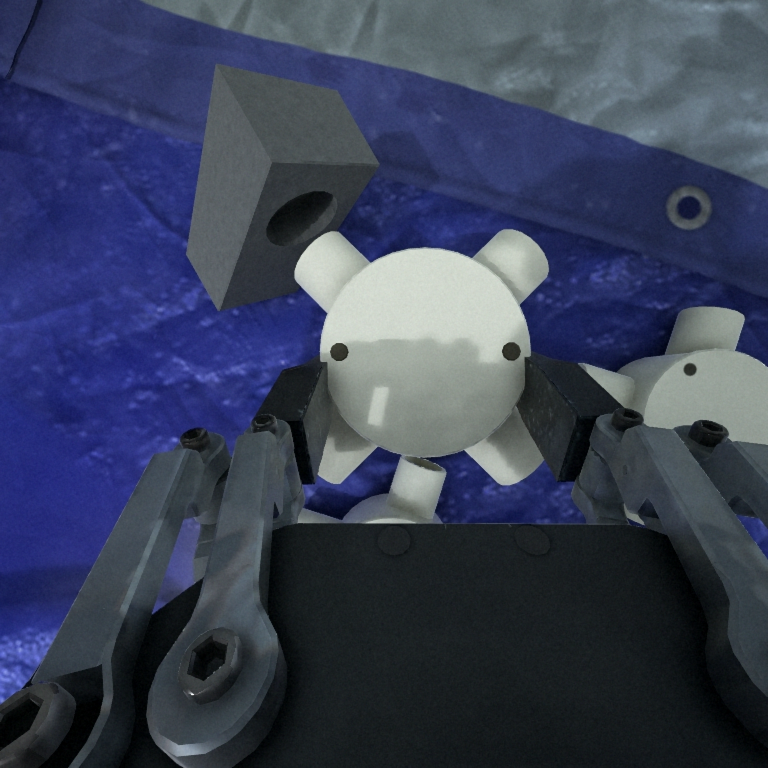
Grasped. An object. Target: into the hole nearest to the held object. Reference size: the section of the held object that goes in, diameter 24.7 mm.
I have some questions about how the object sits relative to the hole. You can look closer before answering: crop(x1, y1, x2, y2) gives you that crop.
crop(190, 110, 580, 500)
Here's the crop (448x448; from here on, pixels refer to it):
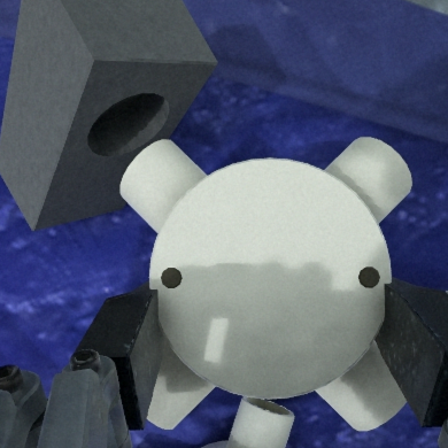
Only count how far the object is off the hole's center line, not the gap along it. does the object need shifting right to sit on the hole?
yes
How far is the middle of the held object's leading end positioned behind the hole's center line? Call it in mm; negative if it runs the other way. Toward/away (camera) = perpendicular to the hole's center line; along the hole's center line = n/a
0.4
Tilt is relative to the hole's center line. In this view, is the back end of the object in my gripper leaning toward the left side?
No
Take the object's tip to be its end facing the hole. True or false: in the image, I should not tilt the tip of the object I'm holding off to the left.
True
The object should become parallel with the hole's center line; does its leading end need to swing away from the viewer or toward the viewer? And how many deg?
toward, 1°
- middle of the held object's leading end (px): [146, 169]
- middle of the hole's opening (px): [129, 127]
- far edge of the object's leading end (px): [154, 182]
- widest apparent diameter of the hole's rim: 90 px
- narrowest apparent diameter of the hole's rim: 49 px
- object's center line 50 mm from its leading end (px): [253, 275]
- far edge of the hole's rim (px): [140, 146]
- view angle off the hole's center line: 61°
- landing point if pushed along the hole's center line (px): [124, 130]
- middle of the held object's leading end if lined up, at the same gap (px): [151, 166]
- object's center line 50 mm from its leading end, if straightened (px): [221, 299]
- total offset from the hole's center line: 2.0 mm
